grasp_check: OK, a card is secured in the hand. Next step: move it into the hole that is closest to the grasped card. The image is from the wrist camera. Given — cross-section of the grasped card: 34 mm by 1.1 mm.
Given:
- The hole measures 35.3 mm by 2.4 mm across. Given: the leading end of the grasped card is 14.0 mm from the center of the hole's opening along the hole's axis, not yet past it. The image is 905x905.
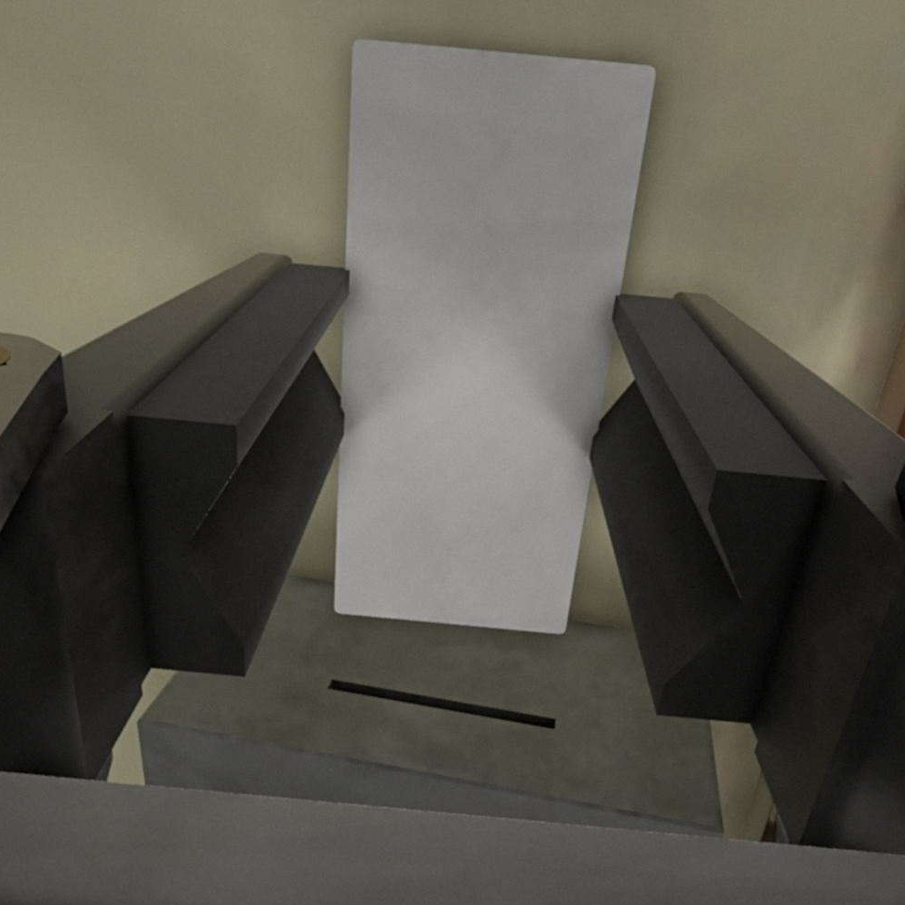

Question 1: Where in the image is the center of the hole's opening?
[440, 703]

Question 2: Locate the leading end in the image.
[449, 621]

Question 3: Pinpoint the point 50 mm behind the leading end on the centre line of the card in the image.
[483, 275]

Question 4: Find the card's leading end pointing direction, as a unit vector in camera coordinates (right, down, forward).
[-0.08, 0.91, 0.40]

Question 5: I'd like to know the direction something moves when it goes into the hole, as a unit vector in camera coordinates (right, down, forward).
[-0.07, 0.89, 0.45]

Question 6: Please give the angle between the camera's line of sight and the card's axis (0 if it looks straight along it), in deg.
58°

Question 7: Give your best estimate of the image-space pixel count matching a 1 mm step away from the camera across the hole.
4.3

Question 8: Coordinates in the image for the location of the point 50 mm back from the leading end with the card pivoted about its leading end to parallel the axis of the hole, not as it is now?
[476, 278]

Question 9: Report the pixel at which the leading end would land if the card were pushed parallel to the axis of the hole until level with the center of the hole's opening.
[443, 696]

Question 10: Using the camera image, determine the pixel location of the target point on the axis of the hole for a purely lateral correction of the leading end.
[446, 628]

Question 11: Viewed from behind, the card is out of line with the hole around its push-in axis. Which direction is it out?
Counterclockwise

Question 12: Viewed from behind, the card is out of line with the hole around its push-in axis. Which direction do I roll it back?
Clockwise

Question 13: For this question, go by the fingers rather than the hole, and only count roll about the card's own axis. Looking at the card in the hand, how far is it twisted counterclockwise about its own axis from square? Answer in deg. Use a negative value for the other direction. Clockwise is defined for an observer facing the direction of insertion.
0

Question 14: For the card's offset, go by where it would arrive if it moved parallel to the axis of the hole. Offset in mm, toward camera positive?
-1.7 mm

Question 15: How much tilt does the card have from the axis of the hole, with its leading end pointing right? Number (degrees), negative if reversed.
-1

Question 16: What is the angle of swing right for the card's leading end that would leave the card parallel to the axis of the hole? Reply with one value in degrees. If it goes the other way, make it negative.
1
